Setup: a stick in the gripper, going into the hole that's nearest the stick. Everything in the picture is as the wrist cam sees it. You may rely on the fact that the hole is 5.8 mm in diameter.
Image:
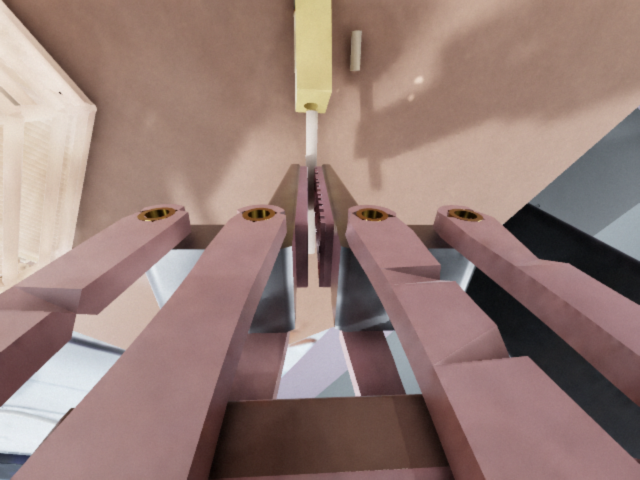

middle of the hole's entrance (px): (311, 106)
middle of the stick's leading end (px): (311, 111)
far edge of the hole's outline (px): (311, 109)
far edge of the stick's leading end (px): (311, 112)
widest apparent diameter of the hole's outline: 14 px
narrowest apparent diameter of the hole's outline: 7 px
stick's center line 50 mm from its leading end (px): (310, 228)
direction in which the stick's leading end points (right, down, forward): [0.02, -0.96, -0.29]
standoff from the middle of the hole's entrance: 0.9 mm
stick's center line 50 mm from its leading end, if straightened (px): (313, 231)
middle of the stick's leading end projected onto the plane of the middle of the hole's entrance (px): (311, 109)
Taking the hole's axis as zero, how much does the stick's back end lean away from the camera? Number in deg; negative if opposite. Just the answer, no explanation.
13.2
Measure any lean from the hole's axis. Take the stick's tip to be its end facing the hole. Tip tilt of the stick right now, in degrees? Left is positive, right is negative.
-1.7°
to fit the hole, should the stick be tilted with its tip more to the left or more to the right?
left
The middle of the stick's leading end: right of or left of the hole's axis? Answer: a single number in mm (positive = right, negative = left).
0.3
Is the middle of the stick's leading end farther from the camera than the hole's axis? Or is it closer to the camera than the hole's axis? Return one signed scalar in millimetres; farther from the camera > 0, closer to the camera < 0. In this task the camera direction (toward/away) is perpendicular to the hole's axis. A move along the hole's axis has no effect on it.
2.8
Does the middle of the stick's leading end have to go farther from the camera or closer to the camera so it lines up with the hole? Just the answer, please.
closer
